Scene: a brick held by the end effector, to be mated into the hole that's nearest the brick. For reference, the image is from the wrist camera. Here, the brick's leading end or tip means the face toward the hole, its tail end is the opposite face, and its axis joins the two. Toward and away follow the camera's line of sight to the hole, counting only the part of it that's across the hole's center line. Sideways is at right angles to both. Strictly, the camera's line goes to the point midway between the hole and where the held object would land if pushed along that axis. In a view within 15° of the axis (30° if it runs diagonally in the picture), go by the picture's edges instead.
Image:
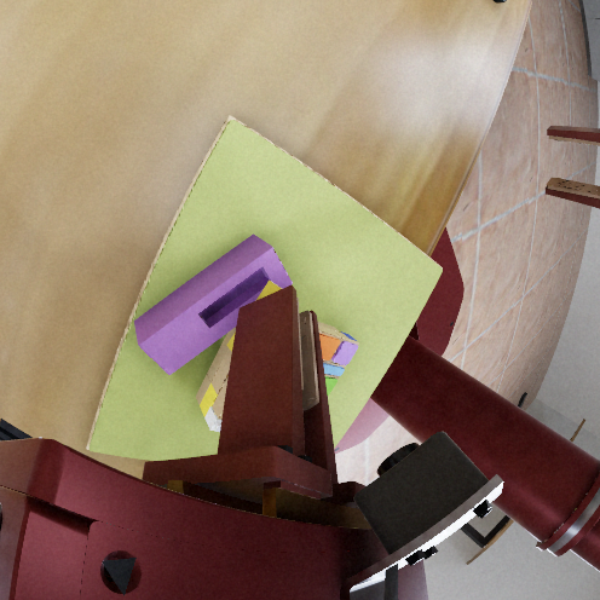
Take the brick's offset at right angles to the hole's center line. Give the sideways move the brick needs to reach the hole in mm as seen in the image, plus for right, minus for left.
-1 mm
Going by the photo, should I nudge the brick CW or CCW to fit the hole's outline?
Nudge it 22° CW.
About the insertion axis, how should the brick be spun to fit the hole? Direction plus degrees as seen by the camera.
CW 22°
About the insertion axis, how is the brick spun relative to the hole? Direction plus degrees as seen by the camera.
CCW 22°
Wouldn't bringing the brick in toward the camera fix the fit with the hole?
Yes
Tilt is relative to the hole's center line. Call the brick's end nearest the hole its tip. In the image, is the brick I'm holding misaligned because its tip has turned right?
No
